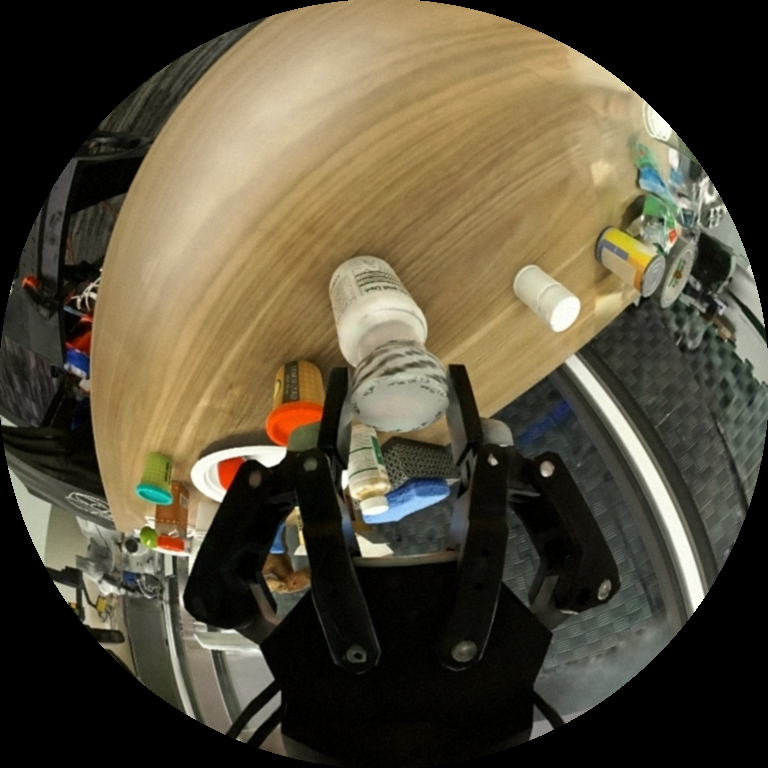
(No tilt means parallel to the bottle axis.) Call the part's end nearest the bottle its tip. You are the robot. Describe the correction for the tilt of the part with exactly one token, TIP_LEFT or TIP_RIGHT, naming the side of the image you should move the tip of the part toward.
TIP_LEFT
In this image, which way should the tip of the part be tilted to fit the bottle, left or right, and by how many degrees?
Left, 14 degrees
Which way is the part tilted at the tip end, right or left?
Right
